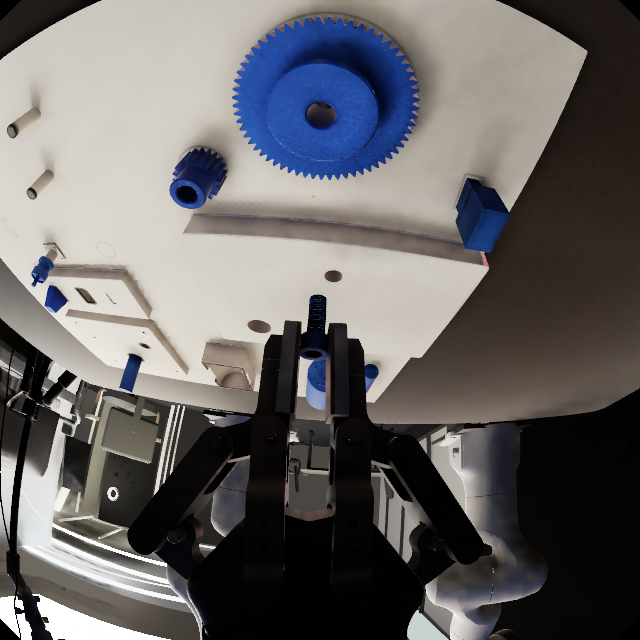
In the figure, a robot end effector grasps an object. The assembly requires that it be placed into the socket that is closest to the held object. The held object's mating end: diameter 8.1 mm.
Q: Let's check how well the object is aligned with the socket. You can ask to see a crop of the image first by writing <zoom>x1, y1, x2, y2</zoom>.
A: <zoom>260, 220, 390, 350</zoom>
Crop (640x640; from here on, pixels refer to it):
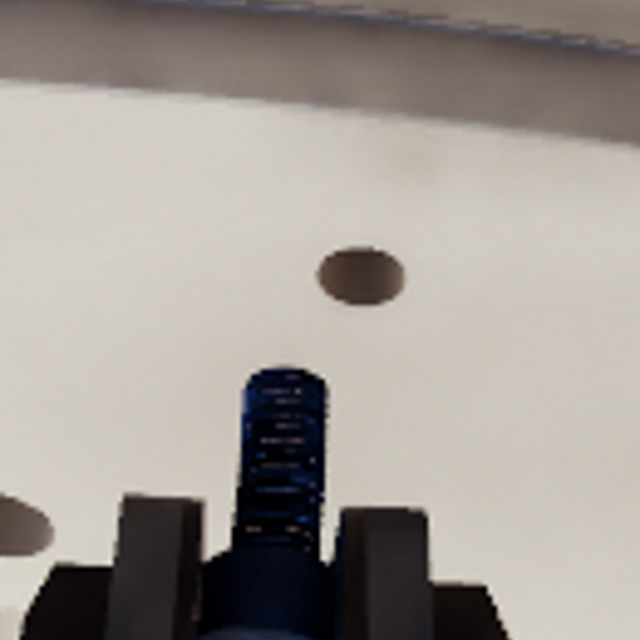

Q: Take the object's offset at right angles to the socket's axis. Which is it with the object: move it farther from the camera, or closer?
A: Move it farther from the camera, 4.5 mm.

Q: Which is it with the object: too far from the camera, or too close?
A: Too close to the camera, 4.5 mm.

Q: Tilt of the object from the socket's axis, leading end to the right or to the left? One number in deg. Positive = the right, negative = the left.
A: -1

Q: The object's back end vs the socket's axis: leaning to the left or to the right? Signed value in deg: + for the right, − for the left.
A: 1

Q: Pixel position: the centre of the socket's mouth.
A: (362, 278)

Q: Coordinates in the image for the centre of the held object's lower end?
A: (286, 387)

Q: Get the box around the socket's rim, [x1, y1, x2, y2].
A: [318, 248, 406, 306]

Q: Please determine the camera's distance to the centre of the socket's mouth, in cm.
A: 15.1 cm

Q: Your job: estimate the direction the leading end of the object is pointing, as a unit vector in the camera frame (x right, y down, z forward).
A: [0.06, -0.84, 0.53]

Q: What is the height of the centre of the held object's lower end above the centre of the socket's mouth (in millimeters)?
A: 17.7 mm

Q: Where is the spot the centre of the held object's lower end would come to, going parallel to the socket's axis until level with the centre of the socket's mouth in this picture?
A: (300, 243)
